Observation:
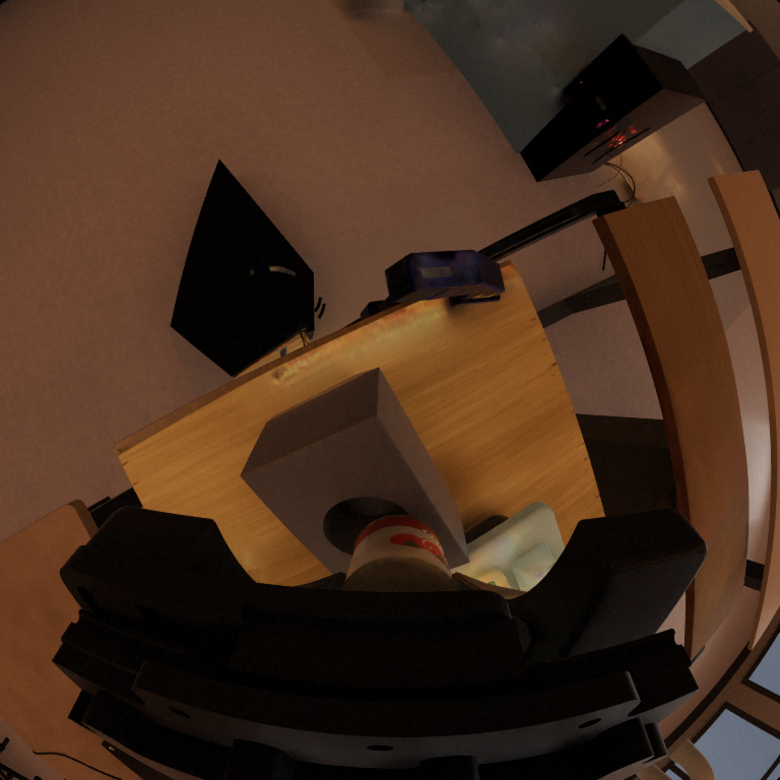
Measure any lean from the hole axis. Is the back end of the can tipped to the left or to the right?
left
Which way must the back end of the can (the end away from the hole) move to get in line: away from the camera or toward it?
Away from the camera
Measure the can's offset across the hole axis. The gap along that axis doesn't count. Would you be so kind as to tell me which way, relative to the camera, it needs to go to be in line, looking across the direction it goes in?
Toward the camera
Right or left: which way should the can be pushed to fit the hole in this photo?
It should be pushed to the left.
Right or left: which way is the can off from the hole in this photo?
It's off to the right.
